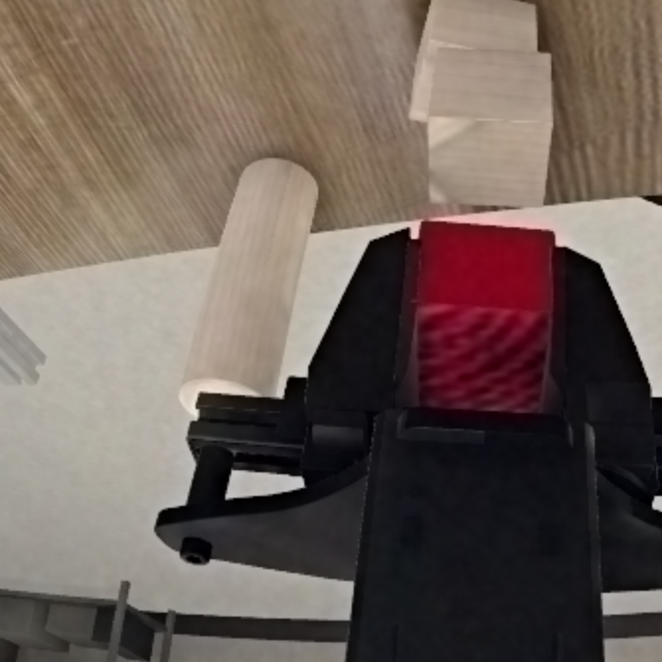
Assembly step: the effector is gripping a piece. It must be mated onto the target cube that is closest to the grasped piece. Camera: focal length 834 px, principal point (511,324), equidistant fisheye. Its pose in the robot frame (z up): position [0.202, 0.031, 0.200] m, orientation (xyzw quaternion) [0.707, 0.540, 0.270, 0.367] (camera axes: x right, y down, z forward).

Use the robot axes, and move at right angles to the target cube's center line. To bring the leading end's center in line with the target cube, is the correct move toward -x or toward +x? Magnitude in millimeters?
0.1 mm +x
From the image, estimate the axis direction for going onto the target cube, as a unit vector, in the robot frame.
[0.00, 0.00, -1.00]
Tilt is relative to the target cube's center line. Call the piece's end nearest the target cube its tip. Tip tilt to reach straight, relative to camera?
18° toward the camera.
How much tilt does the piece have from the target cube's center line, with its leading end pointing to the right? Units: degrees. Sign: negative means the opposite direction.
0
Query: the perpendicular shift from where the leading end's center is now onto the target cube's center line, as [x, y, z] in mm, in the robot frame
[0.1, -0.1, 0.0]
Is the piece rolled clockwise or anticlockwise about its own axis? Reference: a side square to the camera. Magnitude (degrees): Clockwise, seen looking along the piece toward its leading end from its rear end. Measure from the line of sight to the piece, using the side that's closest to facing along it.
3° clockwise
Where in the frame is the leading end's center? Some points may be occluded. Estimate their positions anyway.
(482,281)
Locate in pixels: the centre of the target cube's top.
(488,165)
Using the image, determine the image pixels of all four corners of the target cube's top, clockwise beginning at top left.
(426,117), (553,123), (543,209), (428,204)
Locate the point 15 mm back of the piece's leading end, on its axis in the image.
(481,322)
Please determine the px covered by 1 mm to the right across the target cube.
4.0
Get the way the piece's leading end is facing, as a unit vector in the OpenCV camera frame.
[-0.01, -0.60, 0.80]
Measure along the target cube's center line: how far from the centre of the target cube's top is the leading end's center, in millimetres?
36.8 mm
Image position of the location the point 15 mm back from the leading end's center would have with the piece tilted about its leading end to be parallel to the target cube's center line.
(480,337)
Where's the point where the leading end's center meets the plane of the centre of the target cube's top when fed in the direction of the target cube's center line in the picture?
(488,165)
